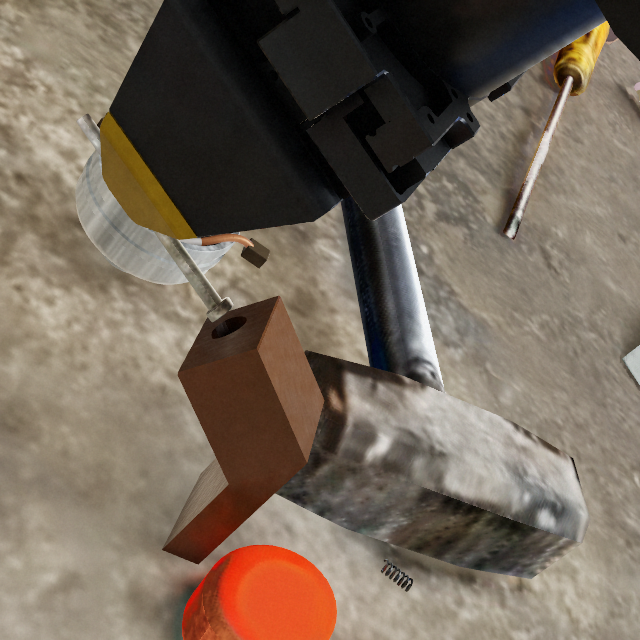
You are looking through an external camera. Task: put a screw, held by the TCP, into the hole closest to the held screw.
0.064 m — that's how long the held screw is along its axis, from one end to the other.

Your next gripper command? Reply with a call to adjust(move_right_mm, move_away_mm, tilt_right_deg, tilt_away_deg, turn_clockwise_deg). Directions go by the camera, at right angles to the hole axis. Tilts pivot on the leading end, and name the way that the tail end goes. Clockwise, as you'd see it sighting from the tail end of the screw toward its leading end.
adjust(-0.1, 0.1, 12, -11, 0)
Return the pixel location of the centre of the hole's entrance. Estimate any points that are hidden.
(229, 326)
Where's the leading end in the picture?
(223, 313)
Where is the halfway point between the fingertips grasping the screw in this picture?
(125, 189)
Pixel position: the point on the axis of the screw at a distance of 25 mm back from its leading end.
(169, 238)
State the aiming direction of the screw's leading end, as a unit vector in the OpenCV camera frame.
[0.57, 0.81, 0.16]
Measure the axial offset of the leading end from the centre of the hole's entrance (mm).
4.1
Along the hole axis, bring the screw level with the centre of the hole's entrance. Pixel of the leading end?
(229, 326)
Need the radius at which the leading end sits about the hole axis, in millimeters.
0.1
